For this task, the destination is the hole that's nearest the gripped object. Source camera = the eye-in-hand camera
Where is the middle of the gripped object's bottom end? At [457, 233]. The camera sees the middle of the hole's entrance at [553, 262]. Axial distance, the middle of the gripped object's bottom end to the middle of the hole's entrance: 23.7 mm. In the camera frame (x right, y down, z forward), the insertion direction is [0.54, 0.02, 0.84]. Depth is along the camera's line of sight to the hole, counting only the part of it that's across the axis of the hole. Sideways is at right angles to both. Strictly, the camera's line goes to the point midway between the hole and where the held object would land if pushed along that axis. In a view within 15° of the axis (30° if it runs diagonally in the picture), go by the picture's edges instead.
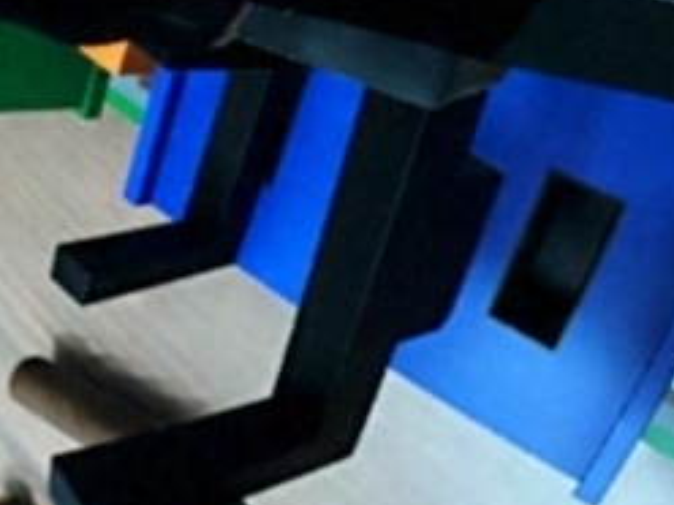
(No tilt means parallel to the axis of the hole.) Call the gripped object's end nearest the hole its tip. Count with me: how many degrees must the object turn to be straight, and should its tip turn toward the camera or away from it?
12 degrees, away from the camera.

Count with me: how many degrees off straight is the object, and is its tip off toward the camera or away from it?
12 degrees, toward the camera.

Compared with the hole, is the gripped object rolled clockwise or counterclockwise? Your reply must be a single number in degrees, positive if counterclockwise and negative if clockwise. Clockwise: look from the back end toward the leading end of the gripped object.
0

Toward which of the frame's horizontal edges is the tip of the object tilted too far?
Toward the bottom edge
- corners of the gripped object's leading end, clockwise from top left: [461, 139], [512, 170], [453, 322], [408, 287]
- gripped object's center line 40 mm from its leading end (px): [124, 301]
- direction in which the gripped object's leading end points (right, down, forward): [0.73, 0.02, 0.68]
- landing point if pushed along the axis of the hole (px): [531, 200]
